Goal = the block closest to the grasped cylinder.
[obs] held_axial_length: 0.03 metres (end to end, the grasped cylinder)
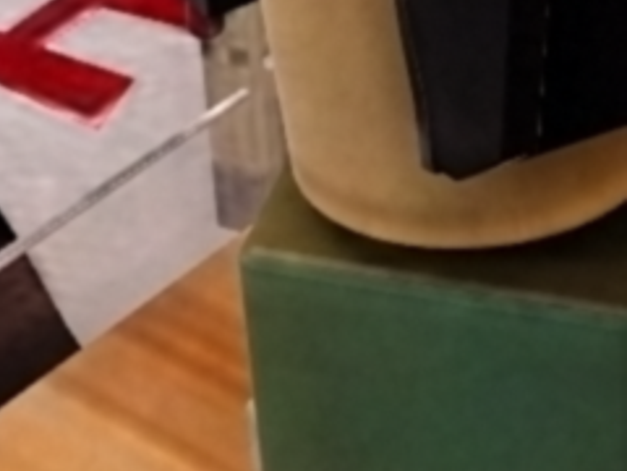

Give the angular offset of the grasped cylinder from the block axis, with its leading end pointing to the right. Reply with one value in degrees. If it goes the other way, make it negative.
5
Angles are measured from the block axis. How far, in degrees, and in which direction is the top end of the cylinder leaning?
5° to the left
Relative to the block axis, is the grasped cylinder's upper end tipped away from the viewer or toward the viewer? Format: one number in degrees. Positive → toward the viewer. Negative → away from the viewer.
-3
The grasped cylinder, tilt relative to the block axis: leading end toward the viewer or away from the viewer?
Toward
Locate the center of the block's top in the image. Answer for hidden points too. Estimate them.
(469, 182)
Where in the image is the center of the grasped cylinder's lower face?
(473, 150)
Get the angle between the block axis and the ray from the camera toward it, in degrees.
54
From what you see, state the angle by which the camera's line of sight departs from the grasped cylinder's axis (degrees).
58
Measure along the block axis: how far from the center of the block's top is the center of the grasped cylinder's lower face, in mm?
3 mm
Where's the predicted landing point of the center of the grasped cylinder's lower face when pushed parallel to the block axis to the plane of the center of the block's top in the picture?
(474, 180)
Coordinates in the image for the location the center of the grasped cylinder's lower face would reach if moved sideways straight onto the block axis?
(468, 151)
